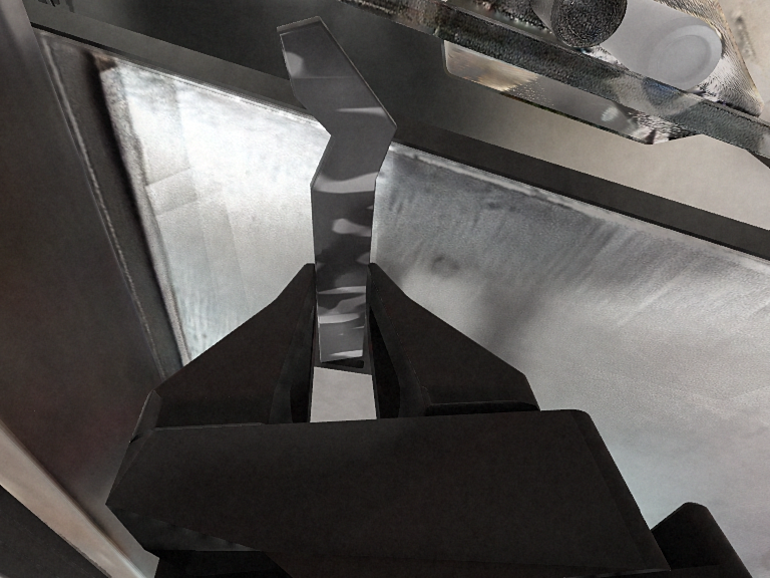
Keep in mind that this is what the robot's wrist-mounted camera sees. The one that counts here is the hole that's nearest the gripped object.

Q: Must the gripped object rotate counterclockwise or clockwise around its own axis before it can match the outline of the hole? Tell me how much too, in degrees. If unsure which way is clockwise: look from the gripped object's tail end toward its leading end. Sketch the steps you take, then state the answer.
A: Across its leading end, its midline runs from [320, 359] to [362, 353]
Matched to the hole, that would run from [320, 353] to [362, 359]
So it's rolled about 20° counterclockwise
=> clockwise, 20°

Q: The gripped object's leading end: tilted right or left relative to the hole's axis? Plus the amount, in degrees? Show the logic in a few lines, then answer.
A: Leading end at [341, 356]
50 mm back along its center line: [342, 282]
If it were straight, that would be at [343, 265]
The difference has a component of 0.8 px left
At about 2.94 px/mm, that's 0.8 / 2.94 = 0.3 mm
Its tail end leans asin(0.3 / 50) = 0° that way
=> 0°

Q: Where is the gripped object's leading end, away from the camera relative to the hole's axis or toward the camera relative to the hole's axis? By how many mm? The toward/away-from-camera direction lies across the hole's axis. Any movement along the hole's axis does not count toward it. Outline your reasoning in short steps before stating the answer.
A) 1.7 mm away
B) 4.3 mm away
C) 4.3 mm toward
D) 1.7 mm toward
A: Leading end at [341, 356], hole at [342, 361]
Gap along the axis ≈ 1.5 mm
Pushed straight in, it lands at [341, 358]
Its miss has a component of 3.1 px away from the camera
Scale that way ≈ 1.86 px/mm
Offset = 3.1 / 1.86 = 1.7 mm
=> A

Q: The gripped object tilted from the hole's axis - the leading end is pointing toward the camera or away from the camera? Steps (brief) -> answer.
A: If it were straight, the gripped object would be seen about 38° from end-on
It's seen about 29° from end-on
Its tail end leans 38 - 29 = 9° toward the camera, so its leading end points away from the camera
=> away

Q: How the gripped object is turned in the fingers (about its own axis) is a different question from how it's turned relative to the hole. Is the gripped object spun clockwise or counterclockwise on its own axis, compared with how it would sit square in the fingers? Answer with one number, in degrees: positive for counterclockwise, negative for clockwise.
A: 7

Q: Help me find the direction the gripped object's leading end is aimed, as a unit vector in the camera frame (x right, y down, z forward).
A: [-0.09, 0.62, 0.78]
